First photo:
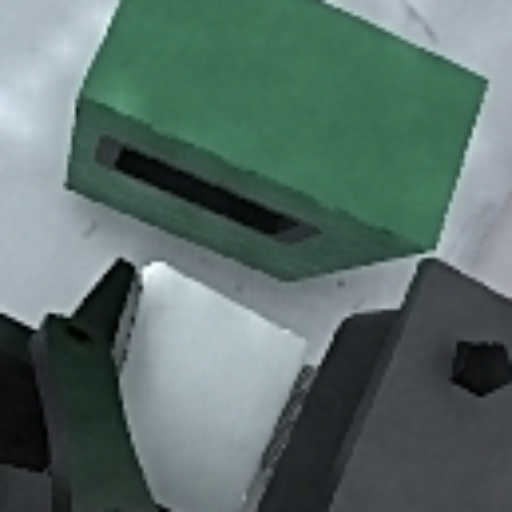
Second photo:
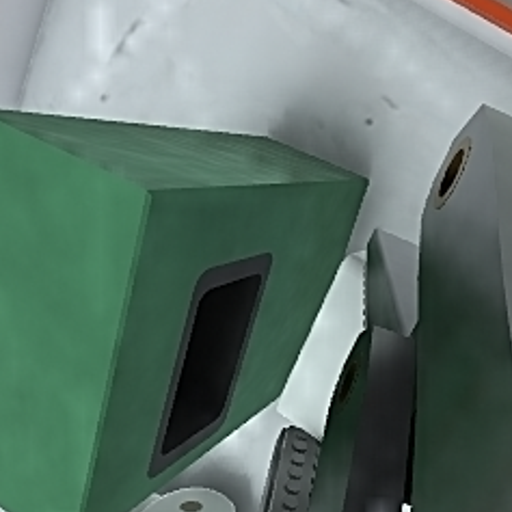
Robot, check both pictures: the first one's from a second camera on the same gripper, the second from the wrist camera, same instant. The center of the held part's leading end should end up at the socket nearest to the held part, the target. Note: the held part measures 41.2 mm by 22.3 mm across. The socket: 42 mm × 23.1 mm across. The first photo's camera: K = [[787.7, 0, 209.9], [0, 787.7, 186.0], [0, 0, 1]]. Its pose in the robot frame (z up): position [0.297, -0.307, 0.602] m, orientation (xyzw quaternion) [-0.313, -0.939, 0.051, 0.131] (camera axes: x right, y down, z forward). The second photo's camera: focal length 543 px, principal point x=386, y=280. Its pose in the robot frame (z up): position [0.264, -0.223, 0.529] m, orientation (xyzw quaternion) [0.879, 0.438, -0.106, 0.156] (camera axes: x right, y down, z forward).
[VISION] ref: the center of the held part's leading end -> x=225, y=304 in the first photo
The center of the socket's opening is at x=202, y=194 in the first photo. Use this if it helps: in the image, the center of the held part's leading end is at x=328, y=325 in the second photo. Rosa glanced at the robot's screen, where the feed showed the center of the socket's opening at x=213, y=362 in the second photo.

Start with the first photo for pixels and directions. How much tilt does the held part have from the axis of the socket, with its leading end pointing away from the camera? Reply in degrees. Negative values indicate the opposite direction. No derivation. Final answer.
2.5
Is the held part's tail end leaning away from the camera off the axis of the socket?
No
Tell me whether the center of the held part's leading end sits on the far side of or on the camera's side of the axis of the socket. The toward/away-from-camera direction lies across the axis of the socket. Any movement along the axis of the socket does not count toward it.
Far side
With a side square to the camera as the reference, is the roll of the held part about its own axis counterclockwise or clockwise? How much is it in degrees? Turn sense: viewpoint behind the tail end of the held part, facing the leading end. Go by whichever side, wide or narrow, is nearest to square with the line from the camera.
11.7° clockwise
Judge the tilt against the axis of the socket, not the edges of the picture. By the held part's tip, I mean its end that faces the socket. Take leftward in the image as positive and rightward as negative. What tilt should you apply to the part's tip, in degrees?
5.2°
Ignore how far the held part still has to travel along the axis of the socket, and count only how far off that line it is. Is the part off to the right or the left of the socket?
It's off to the right.
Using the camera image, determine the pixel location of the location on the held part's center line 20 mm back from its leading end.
x=187, y=382
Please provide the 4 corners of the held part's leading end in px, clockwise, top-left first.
x=141, y=268, x=157, y=257, x=316, y=344, x=284, y=345
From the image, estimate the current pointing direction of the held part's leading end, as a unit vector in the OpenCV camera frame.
[0.44, -0.85, 0.29]
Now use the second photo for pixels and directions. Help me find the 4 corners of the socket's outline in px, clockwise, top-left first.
x=201, y=291, x=264, y=271, x=221, y=416, x=158, y=460
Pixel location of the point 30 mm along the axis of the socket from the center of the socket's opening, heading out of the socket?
x=325, y=423
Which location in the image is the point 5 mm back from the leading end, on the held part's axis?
x=346, y=336
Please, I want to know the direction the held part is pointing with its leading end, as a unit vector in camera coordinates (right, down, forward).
[-0.84, -0.49, 0.22]
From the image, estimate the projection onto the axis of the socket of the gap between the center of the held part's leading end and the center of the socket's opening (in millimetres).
19.8
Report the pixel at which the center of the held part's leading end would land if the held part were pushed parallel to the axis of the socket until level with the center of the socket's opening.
x=257, y=290
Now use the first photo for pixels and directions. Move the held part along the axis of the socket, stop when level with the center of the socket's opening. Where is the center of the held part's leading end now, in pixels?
x=254, y=228
